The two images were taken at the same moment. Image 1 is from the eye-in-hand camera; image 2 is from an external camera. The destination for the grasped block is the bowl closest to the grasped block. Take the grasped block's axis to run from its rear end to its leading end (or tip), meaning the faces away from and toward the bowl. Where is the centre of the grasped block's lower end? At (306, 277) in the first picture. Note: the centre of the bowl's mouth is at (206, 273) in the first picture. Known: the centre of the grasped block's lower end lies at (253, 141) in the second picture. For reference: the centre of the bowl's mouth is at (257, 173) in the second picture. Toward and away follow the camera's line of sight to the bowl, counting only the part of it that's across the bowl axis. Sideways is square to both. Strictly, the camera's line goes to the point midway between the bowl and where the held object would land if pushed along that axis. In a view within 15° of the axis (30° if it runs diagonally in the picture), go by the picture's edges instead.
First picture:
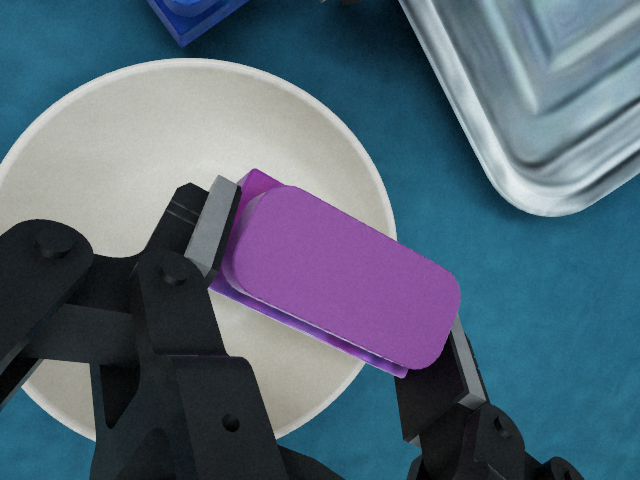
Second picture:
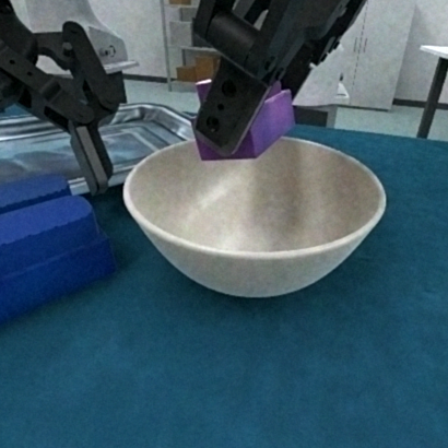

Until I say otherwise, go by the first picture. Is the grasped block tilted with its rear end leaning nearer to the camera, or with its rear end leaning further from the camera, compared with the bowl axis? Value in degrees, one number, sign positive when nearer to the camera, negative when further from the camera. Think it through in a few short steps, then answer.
Leading end at (306, 277)
30 mm back along its center line: (348, 280)
If it were straight, that would be at (333, 307)
The difference has a component of 15.8 px nearer to the camera
At about 3.94 px/mm, that's 15.8 / 3.94 = 4.0 mm
Its rear end leans asin(4.0 / 30) = 8° that way, so its leading end points further from the camera
=> +8
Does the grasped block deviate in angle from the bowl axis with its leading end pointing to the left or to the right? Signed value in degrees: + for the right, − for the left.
-12
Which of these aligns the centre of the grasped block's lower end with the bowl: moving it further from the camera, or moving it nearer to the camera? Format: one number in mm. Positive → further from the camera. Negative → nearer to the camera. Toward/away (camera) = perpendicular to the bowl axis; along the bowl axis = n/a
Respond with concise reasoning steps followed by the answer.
The first picture: leading end at (306, 277), bowl at (206, 273)
The second picture: leading end at (253, 141), bowl at (257, 173)
Let g be the gap along the axis, d the offset away from the first picture's camera, and s the offset to the right in the first picture
s ≈ 25.3 mm
In the first picture it looks 4.6 mm out along the axis: 0.24 g + 0.91 d - 0.34 s = 4.6
In the second picture it looks 17.7 mm out along the axis: 0.9 g + 0.23 d + 0.37 s = 17.7
Solving: g = 6.0 mm, d = 12.9 mm
=> -12.9
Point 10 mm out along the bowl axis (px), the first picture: (207, 281)
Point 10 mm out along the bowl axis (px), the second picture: (258, 154)
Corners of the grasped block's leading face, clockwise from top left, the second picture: (200, 162), (251, 129), (296, 125), (257, 159)
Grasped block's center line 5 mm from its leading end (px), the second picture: (252, 132)
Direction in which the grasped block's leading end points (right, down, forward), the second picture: [0.17, 0.91, 0.39]
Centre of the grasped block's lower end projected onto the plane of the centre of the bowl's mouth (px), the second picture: (253, 151)
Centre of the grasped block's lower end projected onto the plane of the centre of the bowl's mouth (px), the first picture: (302, 272)
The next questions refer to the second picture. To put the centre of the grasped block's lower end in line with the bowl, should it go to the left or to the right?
Right
